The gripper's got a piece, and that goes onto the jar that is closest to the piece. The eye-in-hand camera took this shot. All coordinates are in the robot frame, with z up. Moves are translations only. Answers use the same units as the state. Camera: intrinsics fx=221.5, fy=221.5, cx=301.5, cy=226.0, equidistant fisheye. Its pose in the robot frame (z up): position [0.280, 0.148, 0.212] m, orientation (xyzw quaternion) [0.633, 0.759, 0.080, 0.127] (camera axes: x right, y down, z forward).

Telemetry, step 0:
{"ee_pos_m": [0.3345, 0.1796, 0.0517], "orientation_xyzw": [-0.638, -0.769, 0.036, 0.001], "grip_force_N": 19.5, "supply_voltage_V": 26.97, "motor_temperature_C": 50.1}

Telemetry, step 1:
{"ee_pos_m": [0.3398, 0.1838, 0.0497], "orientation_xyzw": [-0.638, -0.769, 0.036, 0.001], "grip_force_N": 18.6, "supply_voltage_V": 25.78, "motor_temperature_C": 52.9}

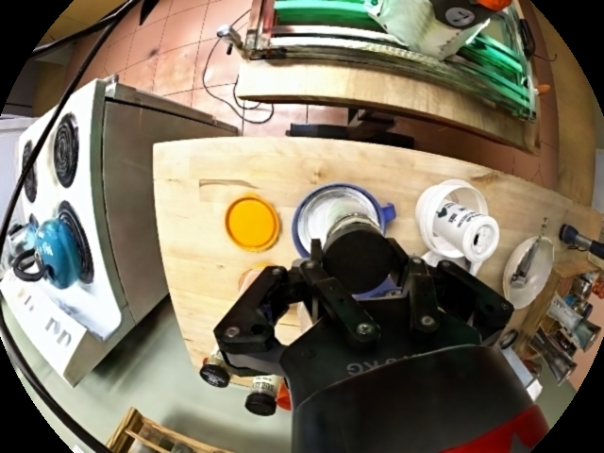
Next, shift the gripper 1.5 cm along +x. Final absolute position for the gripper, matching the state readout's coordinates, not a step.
[0.3548, 0.1838, 0.0497]
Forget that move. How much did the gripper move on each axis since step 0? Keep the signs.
[0.0053, 0.0042, -0.0020]
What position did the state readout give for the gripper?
[0.3398, 0.1838, 0.0497]
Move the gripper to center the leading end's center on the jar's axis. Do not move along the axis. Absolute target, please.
[0.3383, 0.1872, 0.0497]
